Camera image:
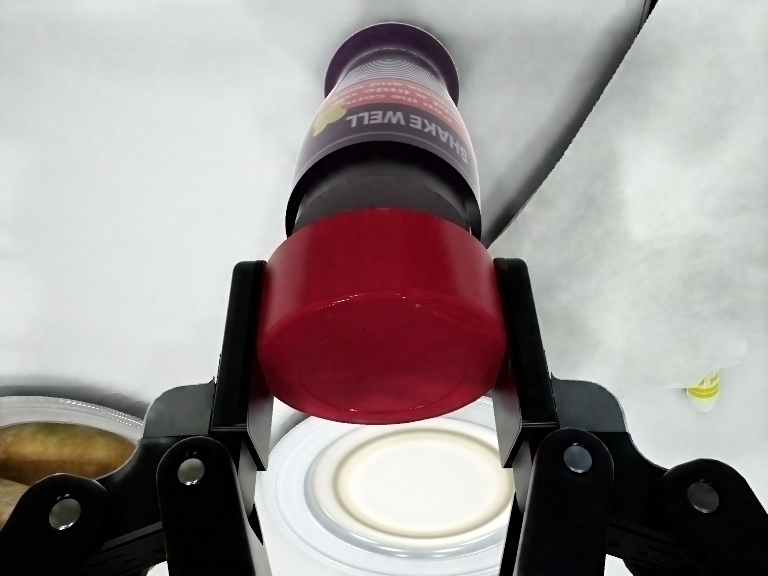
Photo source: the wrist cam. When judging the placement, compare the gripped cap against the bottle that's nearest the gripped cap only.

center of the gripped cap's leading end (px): (379,289)
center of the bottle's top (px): (381,259)
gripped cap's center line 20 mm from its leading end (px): (382,370)
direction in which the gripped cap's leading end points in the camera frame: [-0.03, -0.79, 0.61]
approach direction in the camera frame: [0.03, -0.61, 0.79]
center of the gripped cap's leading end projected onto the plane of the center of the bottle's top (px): (381,260)
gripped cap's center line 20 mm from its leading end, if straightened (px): (375,353)
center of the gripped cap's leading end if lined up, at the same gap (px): (379,288)

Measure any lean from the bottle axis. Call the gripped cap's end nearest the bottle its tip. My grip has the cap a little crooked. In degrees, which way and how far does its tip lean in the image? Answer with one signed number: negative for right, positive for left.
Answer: 5°

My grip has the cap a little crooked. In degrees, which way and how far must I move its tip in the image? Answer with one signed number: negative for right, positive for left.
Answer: -5°

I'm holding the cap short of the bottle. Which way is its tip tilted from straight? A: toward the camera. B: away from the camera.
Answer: A

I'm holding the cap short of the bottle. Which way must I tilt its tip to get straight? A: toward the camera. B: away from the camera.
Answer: B

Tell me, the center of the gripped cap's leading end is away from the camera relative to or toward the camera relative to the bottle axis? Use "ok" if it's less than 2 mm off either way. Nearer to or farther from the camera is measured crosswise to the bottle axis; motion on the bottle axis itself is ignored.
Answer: ok
